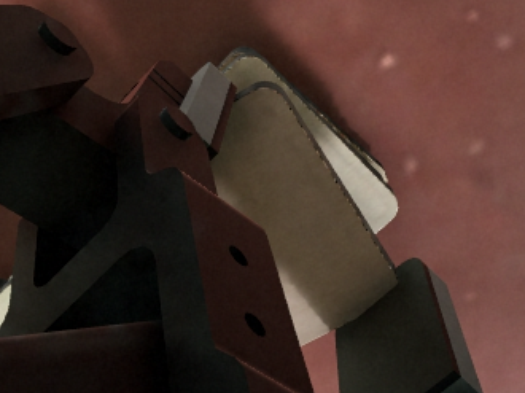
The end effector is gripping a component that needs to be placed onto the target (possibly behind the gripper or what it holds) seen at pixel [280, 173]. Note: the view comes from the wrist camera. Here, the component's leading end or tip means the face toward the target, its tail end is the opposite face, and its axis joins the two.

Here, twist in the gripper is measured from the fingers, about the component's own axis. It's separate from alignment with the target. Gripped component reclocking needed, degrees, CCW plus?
+14°
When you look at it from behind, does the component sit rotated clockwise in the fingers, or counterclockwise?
clockwise
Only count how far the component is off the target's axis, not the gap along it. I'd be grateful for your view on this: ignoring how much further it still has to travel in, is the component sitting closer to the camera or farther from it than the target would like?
farther
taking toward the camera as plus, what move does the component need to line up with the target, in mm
+0.8 mm
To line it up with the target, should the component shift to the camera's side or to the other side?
the camera's side
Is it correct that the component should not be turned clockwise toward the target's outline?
Yes
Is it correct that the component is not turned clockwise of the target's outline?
No
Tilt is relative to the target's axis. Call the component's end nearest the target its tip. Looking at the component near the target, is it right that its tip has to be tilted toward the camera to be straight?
No
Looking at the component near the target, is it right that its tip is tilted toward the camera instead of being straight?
Yes
